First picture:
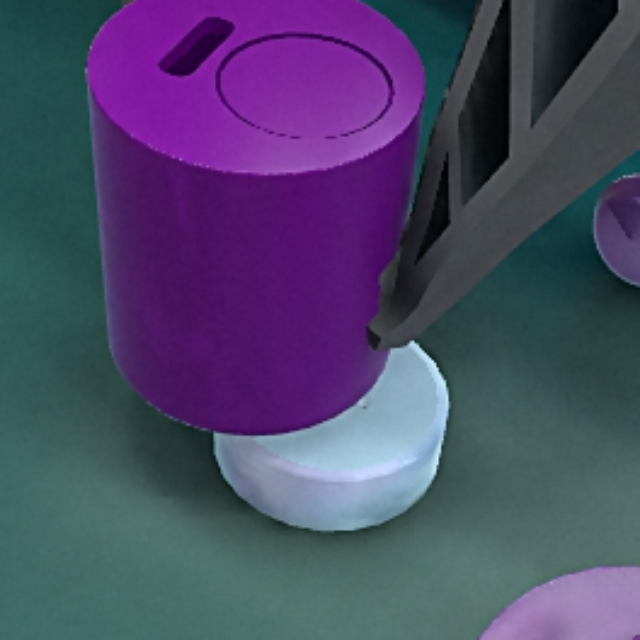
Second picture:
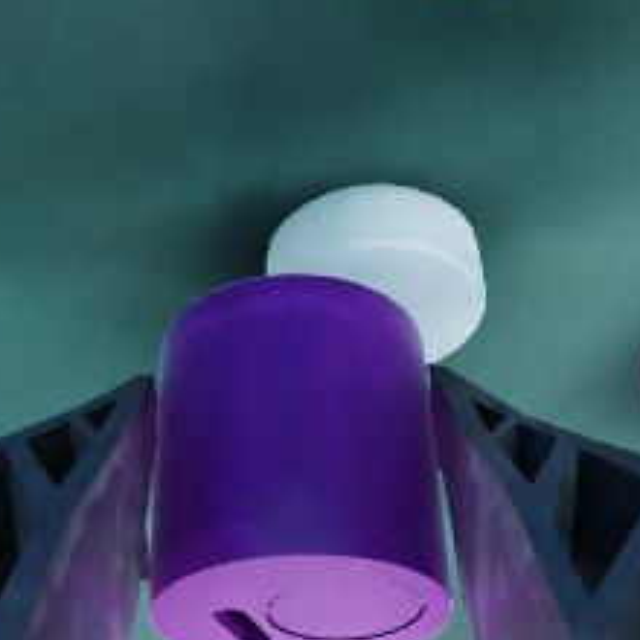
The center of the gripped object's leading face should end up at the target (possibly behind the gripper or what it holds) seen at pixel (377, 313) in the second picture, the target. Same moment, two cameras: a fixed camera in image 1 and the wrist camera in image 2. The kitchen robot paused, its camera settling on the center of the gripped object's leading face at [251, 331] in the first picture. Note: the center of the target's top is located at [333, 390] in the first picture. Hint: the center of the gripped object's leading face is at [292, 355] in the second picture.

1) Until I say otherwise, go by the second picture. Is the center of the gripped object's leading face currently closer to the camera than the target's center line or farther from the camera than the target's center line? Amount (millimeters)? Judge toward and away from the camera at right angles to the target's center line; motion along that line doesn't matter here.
farther, 2.3 mm

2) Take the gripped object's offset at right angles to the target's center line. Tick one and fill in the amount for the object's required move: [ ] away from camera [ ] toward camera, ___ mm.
Toward camera, 2.3 mm

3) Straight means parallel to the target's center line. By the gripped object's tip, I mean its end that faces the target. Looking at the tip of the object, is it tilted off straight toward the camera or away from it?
Toward

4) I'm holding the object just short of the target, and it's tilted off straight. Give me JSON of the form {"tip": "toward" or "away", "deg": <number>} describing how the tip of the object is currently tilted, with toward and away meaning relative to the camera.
{"tip": "toward", "deg": 2}

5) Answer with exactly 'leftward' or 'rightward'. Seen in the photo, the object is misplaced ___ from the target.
leftward

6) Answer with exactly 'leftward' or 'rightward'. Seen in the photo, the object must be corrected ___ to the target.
rightward
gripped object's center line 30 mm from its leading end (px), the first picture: [258, 67]
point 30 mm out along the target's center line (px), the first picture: [363, 134]
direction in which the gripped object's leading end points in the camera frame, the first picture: [-0.10, 0.65, 0.75]
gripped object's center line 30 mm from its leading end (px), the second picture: [301, 619]
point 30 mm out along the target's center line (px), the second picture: [398, 569]
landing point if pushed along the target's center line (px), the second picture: [292, 331]
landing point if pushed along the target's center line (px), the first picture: [250, 354]

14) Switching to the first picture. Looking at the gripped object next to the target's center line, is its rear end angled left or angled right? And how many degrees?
left, 1°

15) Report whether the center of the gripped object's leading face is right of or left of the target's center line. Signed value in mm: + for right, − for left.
-8.4
